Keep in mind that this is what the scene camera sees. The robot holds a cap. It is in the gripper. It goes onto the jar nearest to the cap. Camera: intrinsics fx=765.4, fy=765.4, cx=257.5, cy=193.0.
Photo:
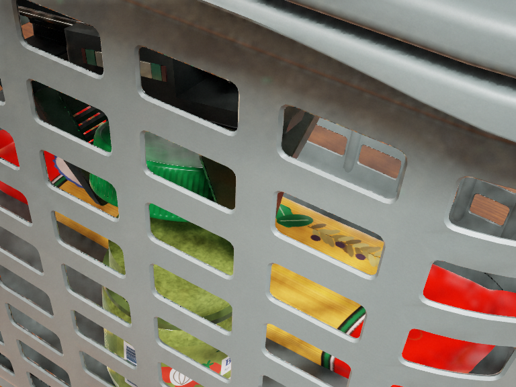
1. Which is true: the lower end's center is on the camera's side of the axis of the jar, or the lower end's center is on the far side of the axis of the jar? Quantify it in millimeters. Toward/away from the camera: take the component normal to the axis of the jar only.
Far side, 2.5 mm

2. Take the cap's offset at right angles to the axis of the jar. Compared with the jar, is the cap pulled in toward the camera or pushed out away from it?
Pushed out

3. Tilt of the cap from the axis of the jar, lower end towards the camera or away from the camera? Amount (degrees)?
Towards, 18°

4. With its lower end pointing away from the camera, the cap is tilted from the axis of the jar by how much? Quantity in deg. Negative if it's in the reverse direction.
-18

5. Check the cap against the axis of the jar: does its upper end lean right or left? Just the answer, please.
Right

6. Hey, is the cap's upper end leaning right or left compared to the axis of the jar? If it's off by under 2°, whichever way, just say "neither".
Right
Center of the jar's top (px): (182,236)
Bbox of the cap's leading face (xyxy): [89, 158, 259, 222]
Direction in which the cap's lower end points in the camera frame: [-0.15, 0.93, 0.35]
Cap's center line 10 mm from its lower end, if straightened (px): (176,167)
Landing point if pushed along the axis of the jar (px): (175,232)
